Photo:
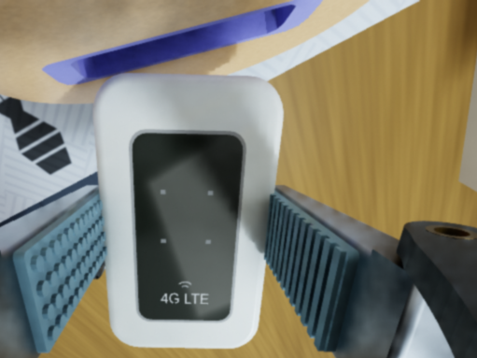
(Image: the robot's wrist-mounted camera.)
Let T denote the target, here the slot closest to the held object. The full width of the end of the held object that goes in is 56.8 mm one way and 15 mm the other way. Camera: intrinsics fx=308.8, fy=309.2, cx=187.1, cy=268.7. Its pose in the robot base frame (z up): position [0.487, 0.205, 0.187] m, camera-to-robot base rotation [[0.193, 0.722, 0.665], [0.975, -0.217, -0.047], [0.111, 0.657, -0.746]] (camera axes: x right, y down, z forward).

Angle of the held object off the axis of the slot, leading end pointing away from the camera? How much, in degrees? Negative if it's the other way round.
-1

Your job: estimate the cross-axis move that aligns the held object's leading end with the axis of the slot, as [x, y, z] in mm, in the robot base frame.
[-2.2, -0.9, 5.3]

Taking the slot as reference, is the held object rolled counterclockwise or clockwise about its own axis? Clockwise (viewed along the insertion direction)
Counterclockwise

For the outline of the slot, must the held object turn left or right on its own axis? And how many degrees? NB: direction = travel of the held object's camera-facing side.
2 degrees right

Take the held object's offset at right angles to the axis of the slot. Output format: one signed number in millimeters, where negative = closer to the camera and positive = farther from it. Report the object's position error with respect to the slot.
6

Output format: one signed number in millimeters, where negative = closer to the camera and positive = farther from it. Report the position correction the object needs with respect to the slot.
-6

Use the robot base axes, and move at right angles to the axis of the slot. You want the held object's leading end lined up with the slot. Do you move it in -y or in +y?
-y

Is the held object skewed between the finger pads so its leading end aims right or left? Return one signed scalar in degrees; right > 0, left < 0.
+1

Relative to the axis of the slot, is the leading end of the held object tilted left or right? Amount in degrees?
14 degrees right

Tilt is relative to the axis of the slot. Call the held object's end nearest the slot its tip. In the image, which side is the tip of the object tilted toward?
Right

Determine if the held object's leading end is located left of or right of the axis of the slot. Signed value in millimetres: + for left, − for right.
0

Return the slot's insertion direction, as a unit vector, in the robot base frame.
[-0.92, 0.00, -0.39]

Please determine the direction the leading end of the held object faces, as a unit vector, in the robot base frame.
[-0.91, 0.24, -0.34]

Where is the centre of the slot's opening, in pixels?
(181, 45)

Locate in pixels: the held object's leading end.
(189, 77)

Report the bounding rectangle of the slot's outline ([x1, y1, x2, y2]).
[73, 4, 292, 77]

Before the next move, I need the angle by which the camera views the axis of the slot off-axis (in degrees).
74

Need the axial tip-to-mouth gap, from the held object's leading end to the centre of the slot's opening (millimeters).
7

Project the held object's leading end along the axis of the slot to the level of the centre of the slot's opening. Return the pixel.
(183, 51)
